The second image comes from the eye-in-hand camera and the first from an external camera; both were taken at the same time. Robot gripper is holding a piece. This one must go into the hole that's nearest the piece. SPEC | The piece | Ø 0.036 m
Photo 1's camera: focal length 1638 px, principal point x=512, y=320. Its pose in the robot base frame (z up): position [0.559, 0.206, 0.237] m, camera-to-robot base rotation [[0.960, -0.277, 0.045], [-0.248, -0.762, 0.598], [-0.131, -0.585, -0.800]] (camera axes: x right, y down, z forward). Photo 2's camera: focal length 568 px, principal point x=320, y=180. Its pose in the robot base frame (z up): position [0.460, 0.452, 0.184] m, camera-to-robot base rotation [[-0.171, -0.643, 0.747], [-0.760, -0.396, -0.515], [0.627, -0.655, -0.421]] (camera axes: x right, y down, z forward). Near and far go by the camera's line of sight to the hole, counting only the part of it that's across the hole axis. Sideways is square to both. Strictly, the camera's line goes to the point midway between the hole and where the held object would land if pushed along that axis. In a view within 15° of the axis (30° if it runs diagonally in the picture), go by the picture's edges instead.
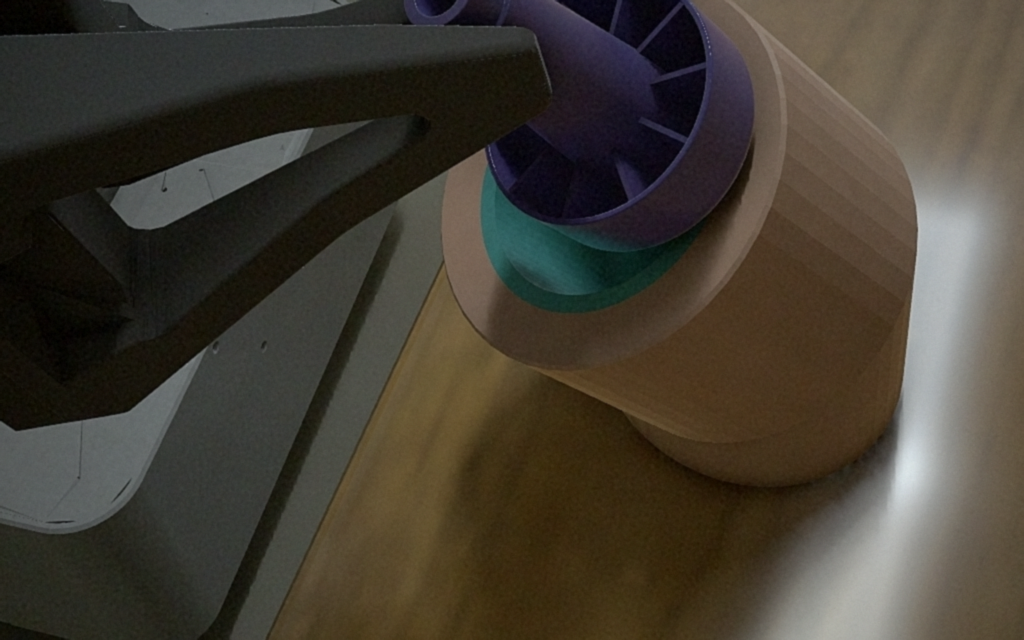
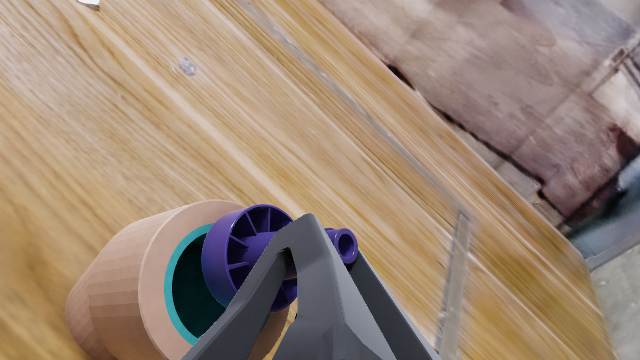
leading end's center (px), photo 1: x=649, y=137
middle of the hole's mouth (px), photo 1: x=599, y=169
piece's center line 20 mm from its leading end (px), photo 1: x=574, y=84
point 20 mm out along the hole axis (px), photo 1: x=515, y=115
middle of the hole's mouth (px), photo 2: x=223, y=286
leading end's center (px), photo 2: x=240, y=261
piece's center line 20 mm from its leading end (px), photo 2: x=278, y=256
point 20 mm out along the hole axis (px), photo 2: x=257, y=283
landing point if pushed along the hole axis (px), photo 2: x=236, y=262
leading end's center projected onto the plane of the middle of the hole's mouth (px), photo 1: x=657, y=143

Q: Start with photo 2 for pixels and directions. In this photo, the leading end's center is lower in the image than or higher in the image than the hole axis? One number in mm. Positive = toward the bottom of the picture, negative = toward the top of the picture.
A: -7.8

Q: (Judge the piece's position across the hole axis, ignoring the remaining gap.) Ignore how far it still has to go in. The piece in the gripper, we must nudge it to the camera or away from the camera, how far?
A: To the camera, 6.4 mm.

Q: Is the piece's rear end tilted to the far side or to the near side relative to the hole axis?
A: far side

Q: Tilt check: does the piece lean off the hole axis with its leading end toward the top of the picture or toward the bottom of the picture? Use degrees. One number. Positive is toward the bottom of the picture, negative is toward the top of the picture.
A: 0.2
